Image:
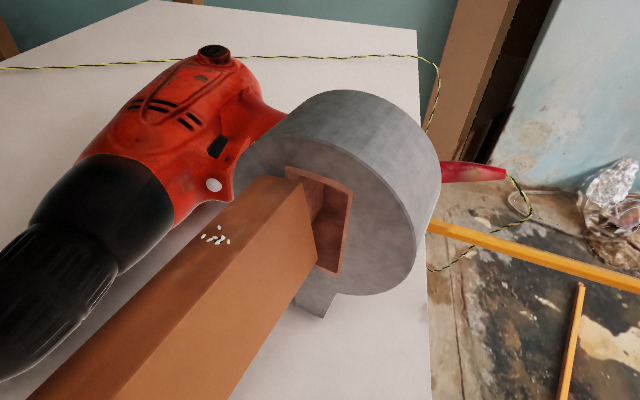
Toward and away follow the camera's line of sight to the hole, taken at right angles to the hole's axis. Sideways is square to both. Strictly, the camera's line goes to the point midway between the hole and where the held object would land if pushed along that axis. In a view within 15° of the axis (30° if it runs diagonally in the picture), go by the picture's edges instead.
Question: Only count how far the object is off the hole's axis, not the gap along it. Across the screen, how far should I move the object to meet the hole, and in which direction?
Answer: 9 mm to the right

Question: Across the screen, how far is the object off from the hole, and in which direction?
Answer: 9 mm to the left

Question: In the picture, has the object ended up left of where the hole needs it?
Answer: Yes

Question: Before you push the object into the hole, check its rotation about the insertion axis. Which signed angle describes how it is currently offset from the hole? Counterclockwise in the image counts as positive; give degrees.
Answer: +12°
